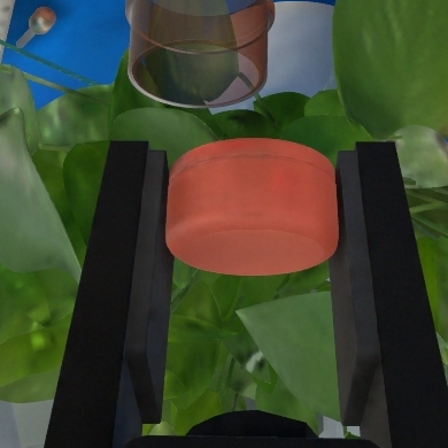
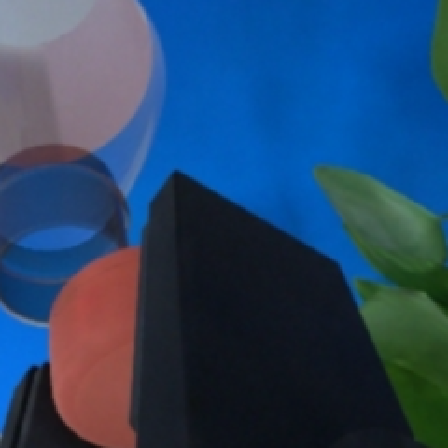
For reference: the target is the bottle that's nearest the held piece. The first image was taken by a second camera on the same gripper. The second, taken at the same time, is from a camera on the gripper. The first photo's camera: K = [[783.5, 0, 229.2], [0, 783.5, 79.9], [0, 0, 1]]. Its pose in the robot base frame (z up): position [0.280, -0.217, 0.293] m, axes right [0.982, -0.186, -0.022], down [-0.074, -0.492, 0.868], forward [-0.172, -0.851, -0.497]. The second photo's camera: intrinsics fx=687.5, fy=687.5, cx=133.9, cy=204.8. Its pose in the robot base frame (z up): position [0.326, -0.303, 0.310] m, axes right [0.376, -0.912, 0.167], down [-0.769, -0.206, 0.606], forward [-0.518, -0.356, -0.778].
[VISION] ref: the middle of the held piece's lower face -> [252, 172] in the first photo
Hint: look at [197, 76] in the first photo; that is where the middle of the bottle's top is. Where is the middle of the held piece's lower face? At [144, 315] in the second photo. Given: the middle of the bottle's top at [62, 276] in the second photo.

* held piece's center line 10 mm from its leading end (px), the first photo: [252, 226]
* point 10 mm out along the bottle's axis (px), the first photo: [195, 126]
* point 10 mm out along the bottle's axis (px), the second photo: [67, 319]
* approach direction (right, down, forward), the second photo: [-0.17, -0.61, 0.78]
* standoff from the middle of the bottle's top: 16 mm
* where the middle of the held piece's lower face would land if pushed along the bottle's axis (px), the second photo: [128, 249]
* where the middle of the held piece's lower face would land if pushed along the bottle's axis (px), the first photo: [252, 97]
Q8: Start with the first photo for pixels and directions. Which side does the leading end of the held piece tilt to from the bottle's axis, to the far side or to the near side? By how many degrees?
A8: far side, 1°
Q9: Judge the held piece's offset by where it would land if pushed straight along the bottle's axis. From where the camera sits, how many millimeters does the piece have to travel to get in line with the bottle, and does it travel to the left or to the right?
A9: 10 mm, to the left
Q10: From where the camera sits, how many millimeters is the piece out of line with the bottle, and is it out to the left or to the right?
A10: 10 mm, to the right
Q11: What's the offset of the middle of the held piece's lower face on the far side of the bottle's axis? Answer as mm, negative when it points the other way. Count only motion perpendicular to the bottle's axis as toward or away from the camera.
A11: 7
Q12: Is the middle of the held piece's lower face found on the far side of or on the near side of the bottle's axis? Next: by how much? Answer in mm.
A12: far side, 7 mm
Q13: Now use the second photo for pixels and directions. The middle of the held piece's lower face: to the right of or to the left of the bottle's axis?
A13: right
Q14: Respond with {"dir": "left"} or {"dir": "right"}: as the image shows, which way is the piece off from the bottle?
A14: {"dir": "right"}
